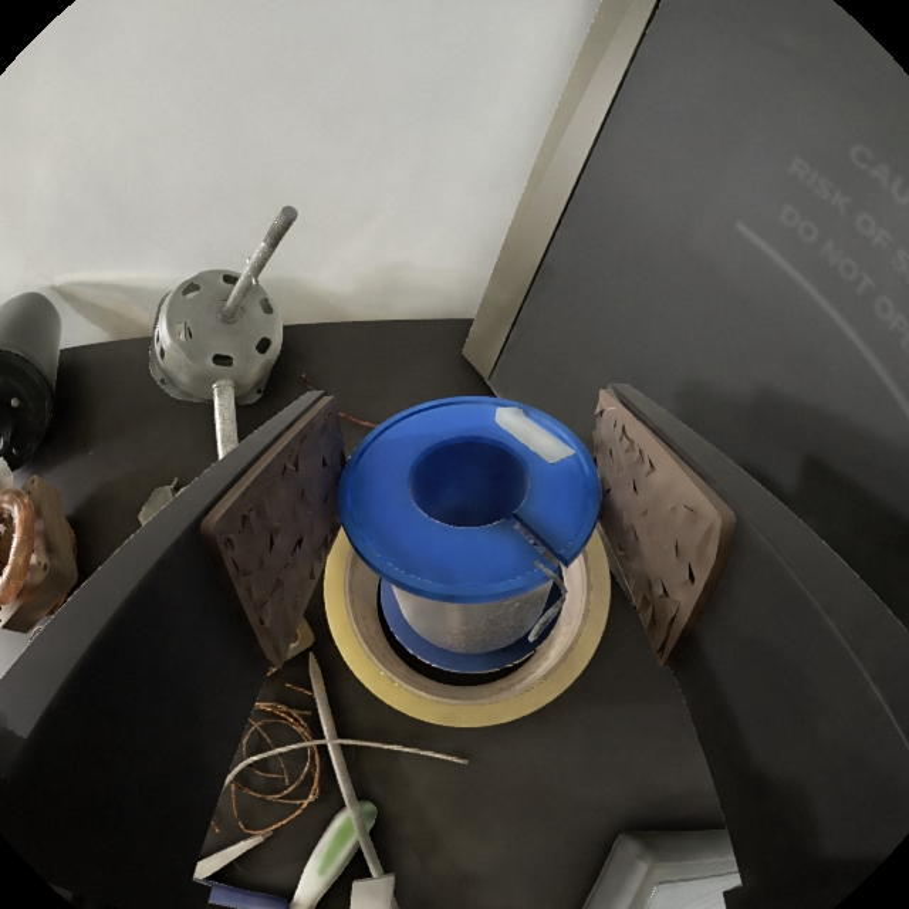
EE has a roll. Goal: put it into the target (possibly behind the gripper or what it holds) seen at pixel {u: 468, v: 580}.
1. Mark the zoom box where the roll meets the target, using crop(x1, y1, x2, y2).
crop(200, 350, 720, 870)
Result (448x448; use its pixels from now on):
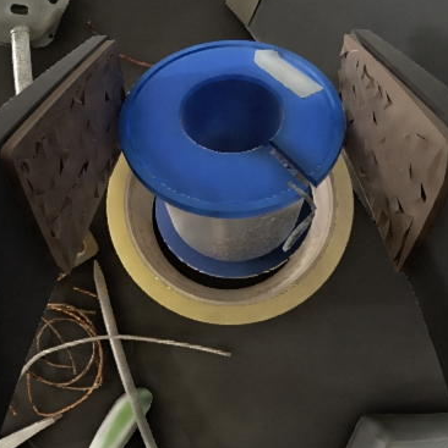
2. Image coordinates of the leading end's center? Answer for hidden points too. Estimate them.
(234,203)
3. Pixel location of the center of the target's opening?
(230,198)
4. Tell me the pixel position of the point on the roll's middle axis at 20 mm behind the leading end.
(233,169)
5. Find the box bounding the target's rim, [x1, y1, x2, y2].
[128, 103, 332, 301]
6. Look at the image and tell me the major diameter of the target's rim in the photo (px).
205
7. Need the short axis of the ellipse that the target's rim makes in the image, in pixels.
197
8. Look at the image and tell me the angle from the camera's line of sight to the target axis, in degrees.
9.0
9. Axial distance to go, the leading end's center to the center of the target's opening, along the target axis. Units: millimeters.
Hard to tell from nearly end-on: roughly 17 to 31 mm. A side view would settle it.
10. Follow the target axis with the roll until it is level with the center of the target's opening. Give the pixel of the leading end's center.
(232,211)
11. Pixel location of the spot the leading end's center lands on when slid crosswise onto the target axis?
(232,187)
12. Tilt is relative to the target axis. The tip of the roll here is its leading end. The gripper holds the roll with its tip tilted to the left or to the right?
The tip is tilted to the right.
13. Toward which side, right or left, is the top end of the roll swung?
left
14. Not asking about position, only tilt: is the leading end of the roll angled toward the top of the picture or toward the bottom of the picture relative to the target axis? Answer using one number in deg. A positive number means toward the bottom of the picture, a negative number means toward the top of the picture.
18.9
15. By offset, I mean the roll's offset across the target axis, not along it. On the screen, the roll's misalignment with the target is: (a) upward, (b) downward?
(b) downward
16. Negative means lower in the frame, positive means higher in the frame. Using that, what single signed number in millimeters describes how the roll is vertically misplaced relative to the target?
-5 mm
